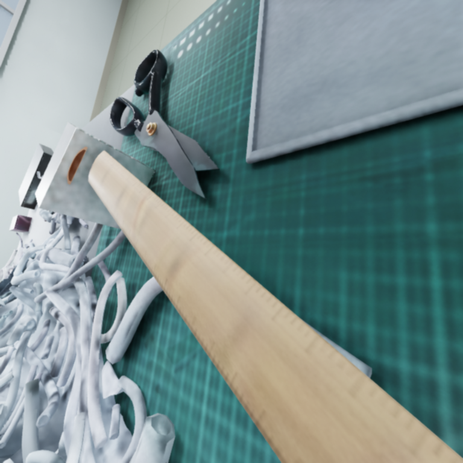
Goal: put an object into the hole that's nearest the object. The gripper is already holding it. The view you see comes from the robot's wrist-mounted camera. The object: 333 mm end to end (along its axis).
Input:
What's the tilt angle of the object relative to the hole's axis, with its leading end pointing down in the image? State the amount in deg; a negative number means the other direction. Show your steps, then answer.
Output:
Leading end at [95, 165]
50 mm back along its center line: [114, 188]
If it were straight, that would be at [116, 186]
The difference has a component of 1.4 px down in the image
At about 1.63 px/mm, that's 1.4 / 1.63 = 0.9 mm
Its rear end leans asin(0.9 / 50) = 1° that way, so its leading end points up in the image
Answer: -1
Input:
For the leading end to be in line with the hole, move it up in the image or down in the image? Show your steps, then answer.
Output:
Leading end at [95, 165], hole at [75, 164]
Gap along the axis ≈ 18.3 mm
Pushed straight in, it lands at [89, 160]
Its miss has a component of 2.2 px up in the image
Scale that way ≈ 1.36 px/mm
Offset = 2.2 / 1.36 = 1.6 mm
Answer: down
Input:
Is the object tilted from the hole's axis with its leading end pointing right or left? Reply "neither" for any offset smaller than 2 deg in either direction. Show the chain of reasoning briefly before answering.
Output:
Leading end at [95, 165]
50 mm back along its center line: [114, 188]
If it were straight, that would be at [116, 186]
The difference has a component of 2.1 px left
At about 1.79 px/mm, that's 2.1 / 1.79 = 1.2 mm
Its rear end leans asin(1.2 / 50) = 1° that way, so its leading end points right
Answer: neither
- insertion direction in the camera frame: [-0.65, -0.44, 0.63]
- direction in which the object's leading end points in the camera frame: [-0.63, -0.46, 0.63]
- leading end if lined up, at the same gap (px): [80, 170]
